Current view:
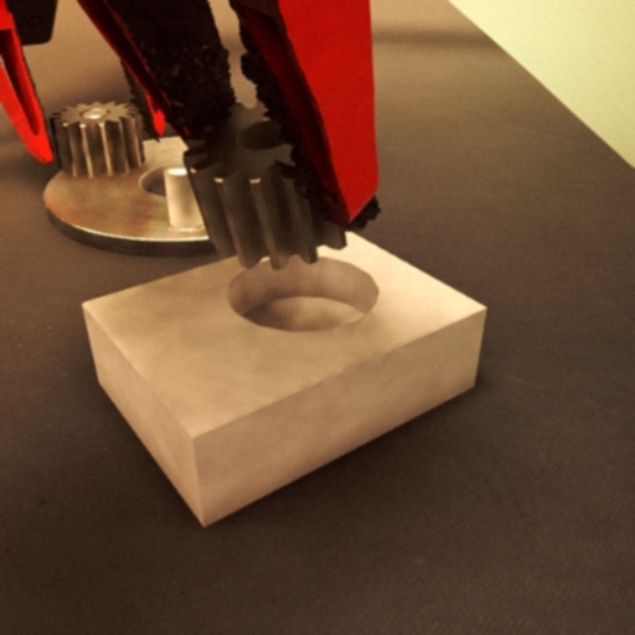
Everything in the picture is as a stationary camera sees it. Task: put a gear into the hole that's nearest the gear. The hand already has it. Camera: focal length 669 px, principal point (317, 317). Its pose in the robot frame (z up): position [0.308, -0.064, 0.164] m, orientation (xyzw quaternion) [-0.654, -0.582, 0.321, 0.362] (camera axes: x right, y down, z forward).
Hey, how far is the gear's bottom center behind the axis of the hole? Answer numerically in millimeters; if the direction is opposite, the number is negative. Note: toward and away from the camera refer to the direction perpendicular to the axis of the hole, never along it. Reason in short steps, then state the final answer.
Bottom at (288, 220), hole at (302, 289)
Gap along the axis ≈ 23.9 mm
Pushed straight in, it lands at (290, 298)
Its miss has a component of 8.6 px toward the viewer
Scale that way ≈ 1.77 px/mm
Offset = 8.6 / 1.77 = 4.9 mm
=> -4.9
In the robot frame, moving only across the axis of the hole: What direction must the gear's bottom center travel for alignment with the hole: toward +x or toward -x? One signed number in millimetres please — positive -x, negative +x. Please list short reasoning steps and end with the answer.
Move to the right ≈ 3.5 mm, along [0.08, 1.00, 0.00]
Move away from the viewer ≈ 4.8 mm, along [-1.00, 0.08, 0.00]
x: 3.5 × 0.08 + 4.8 × -1.0 = -4.5 mm
=> 4.5
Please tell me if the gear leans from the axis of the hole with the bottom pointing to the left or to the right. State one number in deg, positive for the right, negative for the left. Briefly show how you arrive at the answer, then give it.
Bottom at (288, 220)
20 mm back along its center line: (273, 151)
If it were straight, that would be at (287, 144)
The difference has a component of 13.8 px to the left
At about 4.11 px/mm, that's 13.8 / 4.11 = 3.4 mm
Its back end leans asin(3.4 / 20) = 10° that way, so its bottom points to the right
=> 10
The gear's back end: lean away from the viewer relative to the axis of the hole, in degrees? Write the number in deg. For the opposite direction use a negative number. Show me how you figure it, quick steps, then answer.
If it were straight, the gear would be seen about 66° from end-on
It's seen about 57° from end-on
Its back end leans 66 - 57 = 9° toward the viewer, so its bottom points away from the viewer
=> -9
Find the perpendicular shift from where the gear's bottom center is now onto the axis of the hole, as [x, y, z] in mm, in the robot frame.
[-4.5, 3.9, 0.0]
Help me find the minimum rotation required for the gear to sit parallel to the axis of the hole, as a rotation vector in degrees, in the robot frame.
[-10, -9, 0]
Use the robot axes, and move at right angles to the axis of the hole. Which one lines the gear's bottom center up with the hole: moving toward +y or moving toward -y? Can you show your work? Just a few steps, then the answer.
Move to the right ≈ 3.5 mm, along [0.08, 1.00, 0.00]
Move away from the viewer ≈ 4.8 mm, along [-1.00, 0.08, 0.00]
y: 3.5 × 1.0 + 4.8 × 0.08 = 3.9 mm
=> +y
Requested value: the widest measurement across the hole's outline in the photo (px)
152
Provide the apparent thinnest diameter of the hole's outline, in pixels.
76
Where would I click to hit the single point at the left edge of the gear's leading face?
(209, 232)
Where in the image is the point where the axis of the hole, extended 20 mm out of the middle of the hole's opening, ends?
(302, 225)
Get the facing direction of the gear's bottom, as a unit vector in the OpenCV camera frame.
[0.16, 0.73, 0.67]
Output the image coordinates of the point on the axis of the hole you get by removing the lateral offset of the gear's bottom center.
(302, 212)
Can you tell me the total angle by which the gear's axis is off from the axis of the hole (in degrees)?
14
